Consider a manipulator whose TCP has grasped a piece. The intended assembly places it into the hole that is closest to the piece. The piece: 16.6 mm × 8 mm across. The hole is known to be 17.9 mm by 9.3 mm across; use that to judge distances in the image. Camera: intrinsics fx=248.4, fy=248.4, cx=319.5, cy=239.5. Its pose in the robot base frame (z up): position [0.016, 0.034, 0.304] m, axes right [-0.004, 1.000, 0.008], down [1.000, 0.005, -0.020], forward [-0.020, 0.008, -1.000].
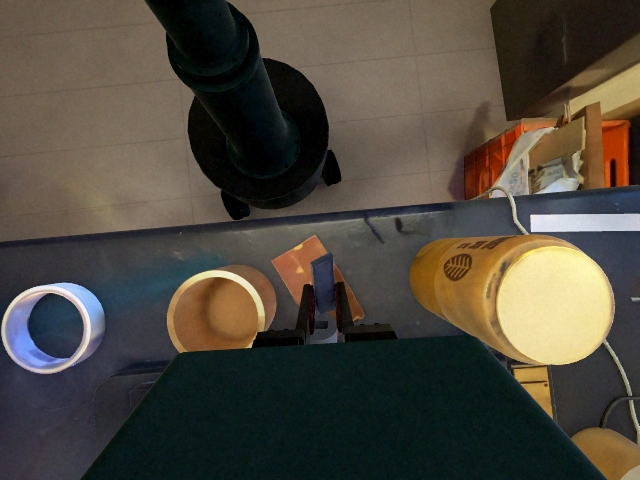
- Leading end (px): [326, 310]
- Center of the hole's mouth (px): [317, 324]
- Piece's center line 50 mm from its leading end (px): [321, 259]
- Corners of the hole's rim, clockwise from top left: [308, 321], [327, 321], [328, 328], [307, 328]
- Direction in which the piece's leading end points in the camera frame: [0.08, 0.89, 0.45]
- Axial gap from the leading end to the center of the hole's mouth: 21.4 mm
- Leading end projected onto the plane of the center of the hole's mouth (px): [325, 329]
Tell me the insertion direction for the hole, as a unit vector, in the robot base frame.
[0.89, 0.00, -0.46]
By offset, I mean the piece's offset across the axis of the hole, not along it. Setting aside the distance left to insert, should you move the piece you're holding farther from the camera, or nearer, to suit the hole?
Farther
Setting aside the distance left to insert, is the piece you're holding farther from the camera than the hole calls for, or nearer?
Nearer
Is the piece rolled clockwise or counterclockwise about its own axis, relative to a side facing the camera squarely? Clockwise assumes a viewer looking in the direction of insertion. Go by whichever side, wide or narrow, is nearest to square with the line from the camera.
Counterclockwise
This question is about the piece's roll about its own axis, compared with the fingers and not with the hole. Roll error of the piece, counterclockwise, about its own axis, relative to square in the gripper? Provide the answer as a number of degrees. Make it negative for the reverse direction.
18.9
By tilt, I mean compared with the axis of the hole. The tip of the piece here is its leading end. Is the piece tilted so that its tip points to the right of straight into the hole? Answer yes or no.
yes
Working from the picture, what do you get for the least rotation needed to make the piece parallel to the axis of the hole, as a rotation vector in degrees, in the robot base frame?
[-2, 0, -4]
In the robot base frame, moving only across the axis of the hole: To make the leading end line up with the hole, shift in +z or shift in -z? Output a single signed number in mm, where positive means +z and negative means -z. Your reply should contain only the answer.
-4.3
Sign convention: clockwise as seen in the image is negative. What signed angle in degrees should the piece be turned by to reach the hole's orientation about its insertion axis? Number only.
-19.3
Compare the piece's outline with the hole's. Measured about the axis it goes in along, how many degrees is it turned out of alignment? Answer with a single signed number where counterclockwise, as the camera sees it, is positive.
+19.3 degrees
